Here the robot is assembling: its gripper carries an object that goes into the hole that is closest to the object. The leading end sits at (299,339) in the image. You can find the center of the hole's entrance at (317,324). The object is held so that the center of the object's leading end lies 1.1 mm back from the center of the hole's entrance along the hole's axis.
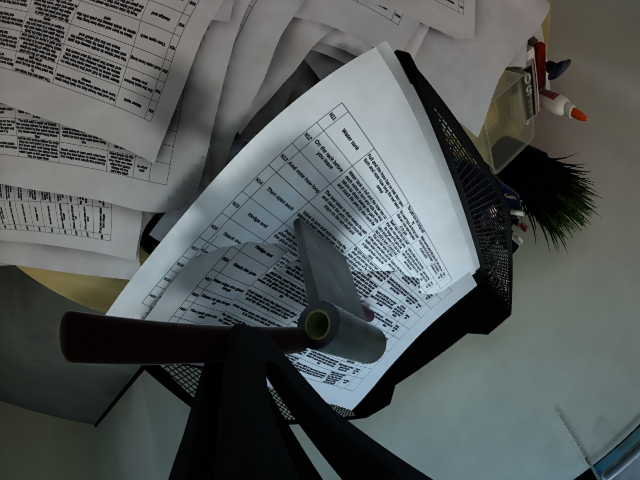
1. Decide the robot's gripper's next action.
Tilt the object's tail end 11° up in the image and 10° away from the camera, pivoting on its leading end. Shift the object 9.0 mm up in the image and 5.4 mm towards the camera. Then slide it straight in.
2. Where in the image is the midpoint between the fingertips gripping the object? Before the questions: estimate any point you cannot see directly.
(238,337)
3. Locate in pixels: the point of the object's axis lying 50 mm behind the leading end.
(215,343)
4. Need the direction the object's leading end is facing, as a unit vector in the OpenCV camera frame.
[0.46, 0.24, 0.85]
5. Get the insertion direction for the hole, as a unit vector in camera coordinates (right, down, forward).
[0.55, 0.45, 0.71]
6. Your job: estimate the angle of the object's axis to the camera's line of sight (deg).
32°
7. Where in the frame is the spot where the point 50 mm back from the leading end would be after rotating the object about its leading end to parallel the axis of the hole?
(208,305)
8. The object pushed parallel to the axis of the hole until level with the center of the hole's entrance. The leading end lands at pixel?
(301,340)
